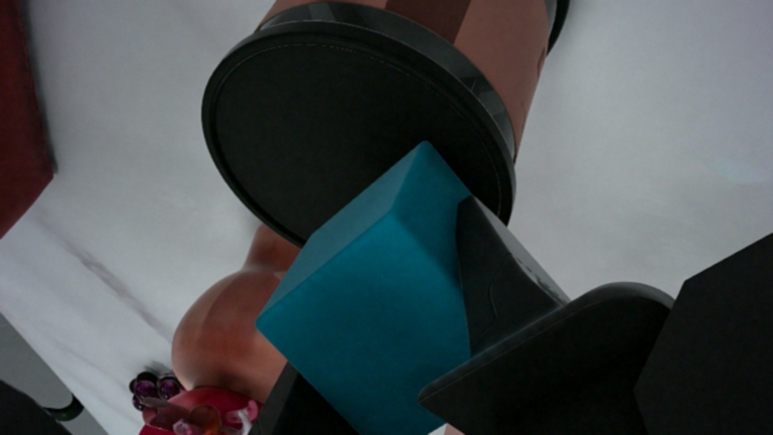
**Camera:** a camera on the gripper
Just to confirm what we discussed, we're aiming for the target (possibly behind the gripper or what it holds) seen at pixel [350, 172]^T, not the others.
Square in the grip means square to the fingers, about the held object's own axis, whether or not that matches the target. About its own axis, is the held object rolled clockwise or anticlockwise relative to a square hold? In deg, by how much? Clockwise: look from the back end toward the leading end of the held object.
2° clockwise
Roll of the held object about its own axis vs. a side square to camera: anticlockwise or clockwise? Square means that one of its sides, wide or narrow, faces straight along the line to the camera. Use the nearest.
clockwise
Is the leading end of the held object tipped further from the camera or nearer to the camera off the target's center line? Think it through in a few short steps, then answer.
If it were straight, the held object would be seen about 54° from end-on
It's seen about 29° from end-on
Its back end leans 54 - 29 = 25° nearer to the camera, so its leading end points further from the camera
=> further
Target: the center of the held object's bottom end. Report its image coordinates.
(420, 251)
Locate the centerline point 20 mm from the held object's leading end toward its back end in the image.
(407, 293)
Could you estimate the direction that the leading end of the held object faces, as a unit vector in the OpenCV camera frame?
[0.18, -0.42, 0.89]
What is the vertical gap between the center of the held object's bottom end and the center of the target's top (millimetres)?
18.1
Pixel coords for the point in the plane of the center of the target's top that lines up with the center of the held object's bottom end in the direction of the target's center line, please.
(437, 199)
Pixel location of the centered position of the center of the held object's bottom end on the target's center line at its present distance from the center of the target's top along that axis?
(327, 221)
